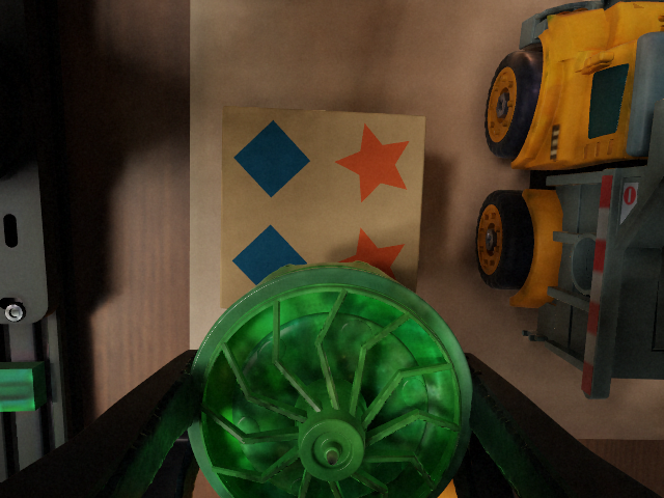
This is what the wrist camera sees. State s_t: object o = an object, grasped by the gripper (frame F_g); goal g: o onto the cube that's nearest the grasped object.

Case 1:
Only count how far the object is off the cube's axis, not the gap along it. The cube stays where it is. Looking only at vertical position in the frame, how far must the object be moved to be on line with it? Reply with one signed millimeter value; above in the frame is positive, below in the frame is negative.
+33.4 mm
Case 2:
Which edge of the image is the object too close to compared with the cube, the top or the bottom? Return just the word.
bottom
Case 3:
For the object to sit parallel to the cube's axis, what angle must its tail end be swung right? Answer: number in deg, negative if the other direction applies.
1
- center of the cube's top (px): (321, 213)
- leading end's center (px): (329, 367)
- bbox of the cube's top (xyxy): [217, 103, 429, 316]
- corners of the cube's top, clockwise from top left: (220, 103), (429, 113), (417, 316), (217, 310)
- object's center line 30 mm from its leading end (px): (331, 436)
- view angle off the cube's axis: 2°
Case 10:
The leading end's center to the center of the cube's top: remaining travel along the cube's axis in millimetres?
Unclear when looking along the axis: about 4 to 17 mm. A look from the side would settle it.
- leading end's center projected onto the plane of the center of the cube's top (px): (327, 347)
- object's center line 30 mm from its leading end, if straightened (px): (335, 434)
